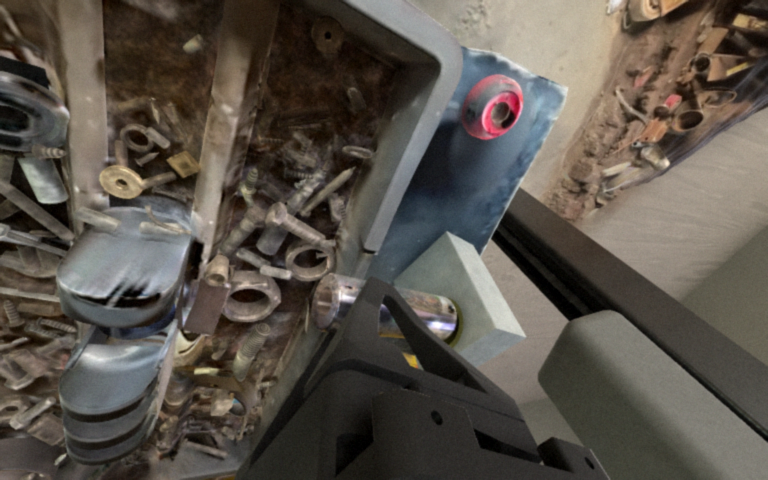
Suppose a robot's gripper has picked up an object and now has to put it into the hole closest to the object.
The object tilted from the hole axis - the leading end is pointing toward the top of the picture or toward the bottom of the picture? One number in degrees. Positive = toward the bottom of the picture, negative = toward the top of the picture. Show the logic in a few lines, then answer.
Leading end at (440,318)
50 mm back along its center line: (377,310)
If it were straight, that would be at (378,300)
The difference has a component of 9.3 px toward the bottom of the picture
At about 1.91 px/mm, that's 9.3 / 1.91 = 4.9 mm
Its tail end leans asin(4.9 / 50) = 6° that way, so its leading end points toward the top of the picture
So: -6

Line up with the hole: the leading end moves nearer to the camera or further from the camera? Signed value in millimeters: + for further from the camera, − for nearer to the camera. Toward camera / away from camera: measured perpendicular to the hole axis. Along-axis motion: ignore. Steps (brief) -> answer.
Leading end at (440,318), hole at (440,324)
Gap along the axis ≈ 9.9 mm
Pushed straight in, it lands at (450,321)
Its miss has a component of 9.1 px nearer to the camera
Scale that way ≈ 1.18 px/mm
Offset = 9.1 / 1.18 = 7.7 mm
So: 7.7

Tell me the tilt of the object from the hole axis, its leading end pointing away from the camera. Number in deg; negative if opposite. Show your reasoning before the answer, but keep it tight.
Leading end at (440,318)
50 mm back along its center line: (377,310)
If it were straight, that would be at (378,300)
The difference has a component of 0.9 px nearer to the camera
At about 1.1 px/mm, that's 0.9 / 1.1 = 0.8 mm
Its tail end leans asin(0.8 / 50) = 1° that way, so its leading end points further from the camera
So: 1
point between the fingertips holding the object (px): (364,302)
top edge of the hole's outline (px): (445,302)
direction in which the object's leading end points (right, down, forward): [0.78, 0.24, 0.58]
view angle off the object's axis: 41 deg
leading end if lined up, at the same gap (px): (430,321)
